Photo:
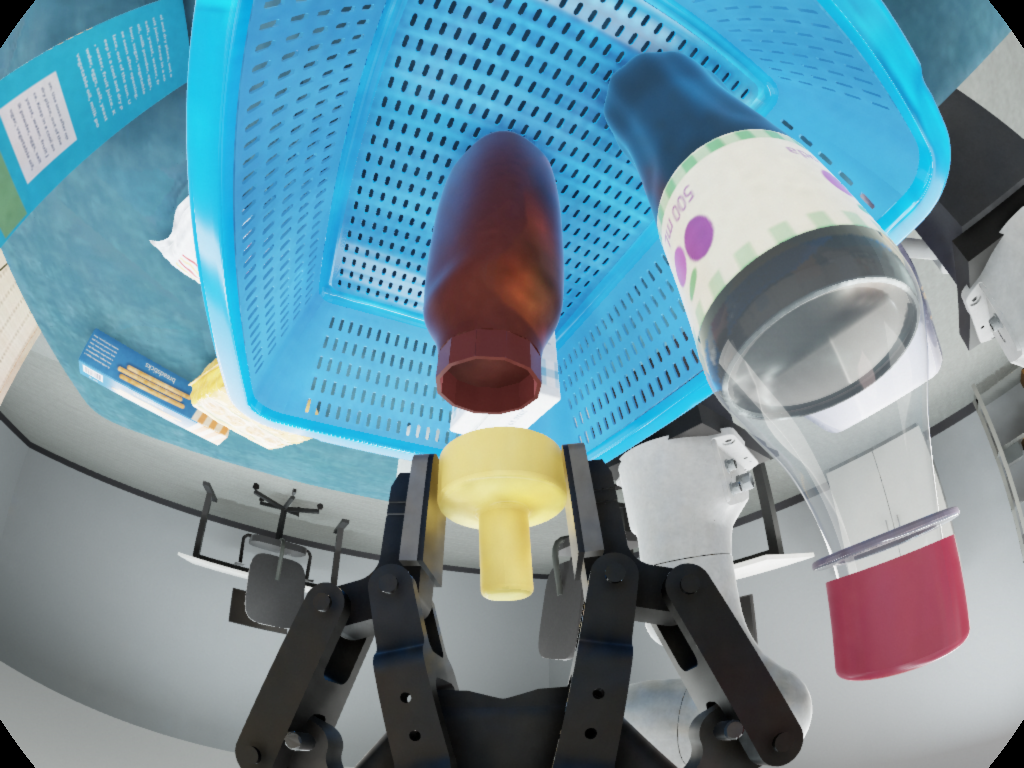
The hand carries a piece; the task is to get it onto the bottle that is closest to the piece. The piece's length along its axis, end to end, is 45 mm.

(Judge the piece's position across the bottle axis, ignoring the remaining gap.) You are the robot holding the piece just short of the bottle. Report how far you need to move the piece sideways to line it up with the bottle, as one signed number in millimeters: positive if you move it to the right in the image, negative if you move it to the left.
-4.8 mm

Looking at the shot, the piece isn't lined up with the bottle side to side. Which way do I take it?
Left

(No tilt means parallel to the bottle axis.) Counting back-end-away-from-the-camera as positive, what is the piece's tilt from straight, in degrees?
-8.4 degrees

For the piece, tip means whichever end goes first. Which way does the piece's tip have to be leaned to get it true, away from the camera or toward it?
Toward

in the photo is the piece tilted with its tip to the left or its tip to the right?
left

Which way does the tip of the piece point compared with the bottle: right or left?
Left

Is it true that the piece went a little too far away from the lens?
Yes
